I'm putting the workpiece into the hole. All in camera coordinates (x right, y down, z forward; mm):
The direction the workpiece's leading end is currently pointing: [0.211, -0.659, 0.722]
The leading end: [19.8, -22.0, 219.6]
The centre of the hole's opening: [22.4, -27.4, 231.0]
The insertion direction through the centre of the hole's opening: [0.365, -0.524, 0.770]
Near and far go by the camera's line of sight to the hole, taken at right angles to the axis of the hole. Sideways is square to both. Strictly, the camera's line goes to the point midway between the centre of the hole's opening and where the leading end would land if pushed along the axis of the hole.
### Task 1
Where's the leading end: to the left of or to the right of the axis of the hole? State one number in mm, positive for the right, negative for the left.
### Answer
+1.0
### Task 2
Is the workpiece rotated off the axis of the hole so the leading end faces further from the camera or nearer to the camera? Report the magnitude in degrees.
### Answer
Nearer, 3 deg
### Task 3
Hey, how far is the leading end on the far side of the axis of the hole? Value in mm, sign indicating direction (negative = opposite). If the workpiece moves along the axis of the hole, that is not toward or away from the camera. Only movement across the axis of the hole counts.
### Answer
-2.7
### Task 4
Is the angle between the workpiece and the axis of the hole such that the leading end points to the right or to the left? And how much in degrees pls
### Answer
Left, 12 deg
